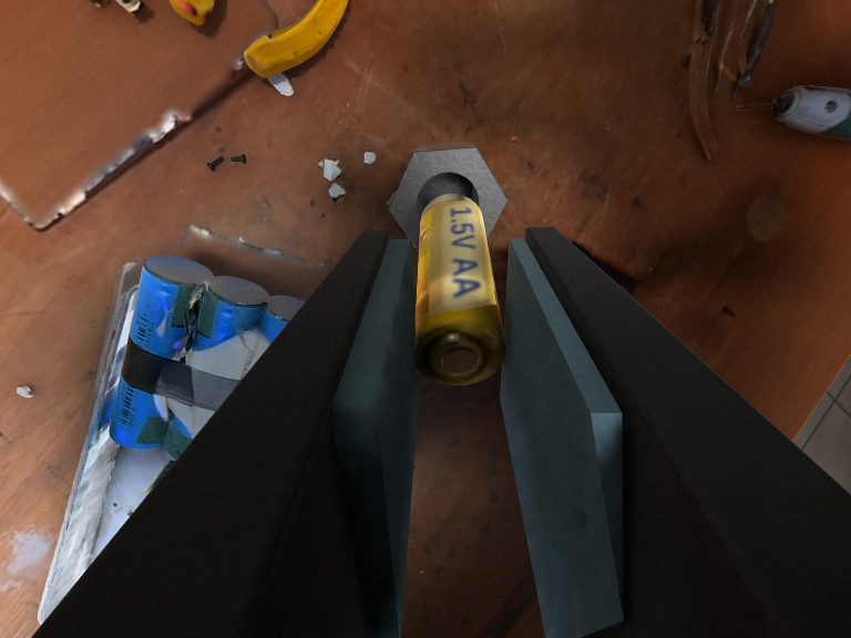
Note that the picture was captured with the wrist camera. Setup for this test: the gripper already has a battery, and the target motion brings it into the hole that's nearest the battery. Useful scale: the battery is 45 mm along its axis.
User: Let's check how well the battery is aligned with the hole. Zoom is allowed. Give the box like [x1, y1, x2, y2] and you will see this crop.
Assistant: [310, 60, 610, 360]
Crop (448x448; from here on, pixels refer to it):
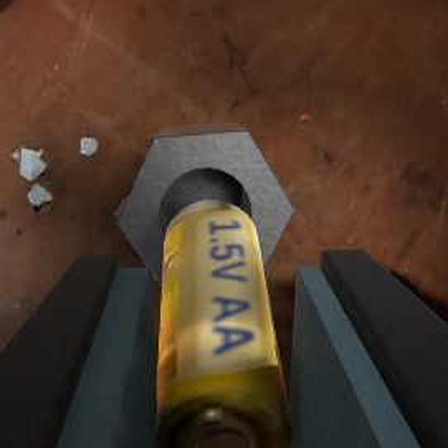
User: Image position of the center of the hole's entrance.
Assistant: (205, 216)
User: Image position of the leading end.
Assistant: (210, 242)
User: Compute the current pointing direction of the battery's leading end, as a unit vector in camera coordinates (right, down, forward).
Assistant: [0.02, -0.64, 0.77]
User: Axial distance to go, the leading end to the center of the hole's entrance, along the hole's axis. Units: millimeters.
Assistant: Unclear when looking along the axis: about 31 to 46 mm. A look from the side would settle it.
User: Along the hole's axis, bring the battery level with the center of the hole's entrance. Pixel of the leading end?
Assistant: (205, 208)
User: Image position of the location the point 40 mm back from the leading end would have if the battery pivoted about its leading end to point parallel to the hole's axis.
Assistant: (223, 324)
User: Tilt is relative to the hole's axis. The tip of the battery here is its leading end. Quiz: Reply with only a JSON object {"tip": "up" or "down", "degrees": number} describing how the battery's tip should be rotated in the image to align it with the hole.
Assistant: {"tip": "down", "degrees": 16}
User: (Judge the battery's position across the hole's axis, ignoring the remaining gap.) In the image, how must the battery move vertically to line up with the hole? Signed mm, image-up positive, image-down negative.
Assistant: -1.7 mm
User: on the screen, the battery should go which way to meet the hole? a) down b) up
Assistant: a
